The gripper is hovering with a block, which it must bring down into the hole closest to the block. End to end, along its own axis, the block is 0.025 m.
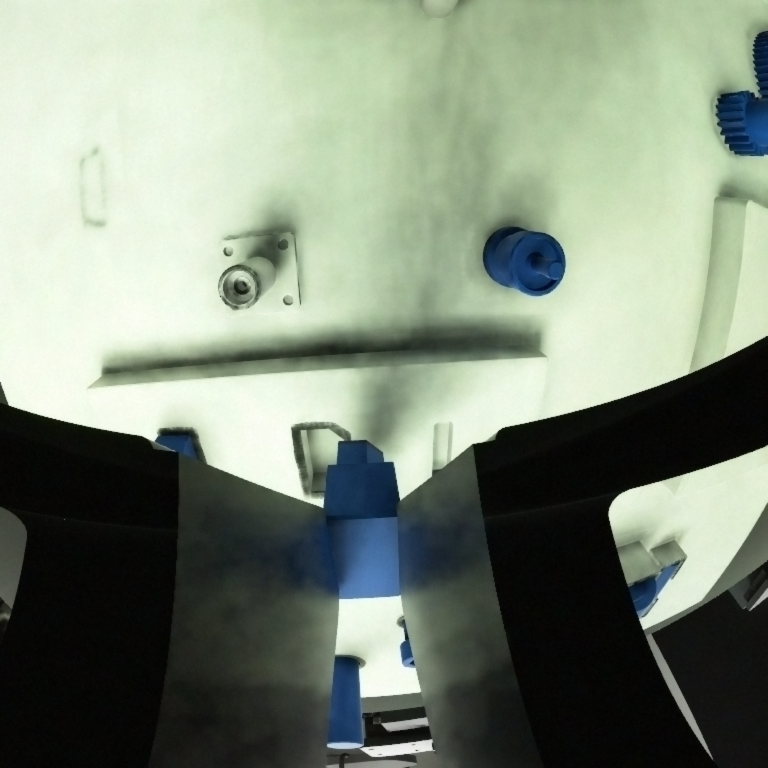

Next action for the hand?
Swing the block's tail end 3 deg away from the viewer, pivoting on its leading end. Shift the block 8.5 mm to the left and 4.2 mm away from the viewer. Then push it straight in.
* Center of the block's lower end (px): (362, 476)
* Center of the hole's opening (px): (325, 462)
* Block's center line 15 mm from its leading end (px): (364, 522)
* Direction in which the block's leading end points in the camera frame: [-0.07, -0.36, 0.93]
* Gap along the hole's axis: 10.6 mm
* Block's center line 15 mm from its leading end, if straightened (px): (366, 526)
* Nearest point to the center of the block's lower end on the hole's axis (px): (323, 490)
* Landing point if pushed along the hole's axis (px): (361, 449)
